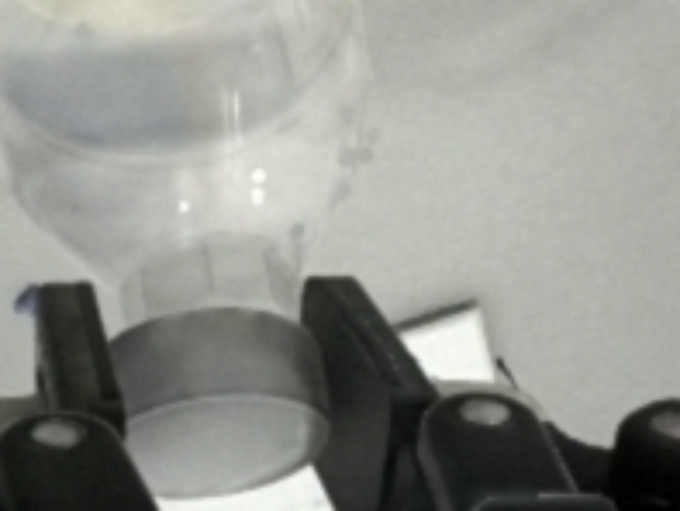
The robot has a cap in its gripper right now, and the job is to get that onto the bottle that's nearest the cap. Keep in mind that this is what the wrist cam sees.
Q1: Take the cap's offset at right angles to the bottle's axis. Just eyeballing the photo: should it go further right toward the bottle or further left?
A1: It should go further right.

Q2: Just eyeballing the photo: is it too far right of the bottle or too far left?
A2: It's too far left.

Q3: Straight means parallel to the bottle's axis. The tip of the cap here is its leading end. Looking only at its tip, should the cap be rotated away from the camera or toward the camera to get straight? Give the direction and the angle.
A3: Away from the camera, 6°

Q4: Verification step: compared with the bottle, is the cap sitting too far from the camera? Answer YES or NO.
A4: NO

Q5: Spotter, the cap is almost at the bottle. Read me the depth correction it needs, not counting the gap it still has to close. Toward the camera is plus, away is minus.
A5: -6.3 mm
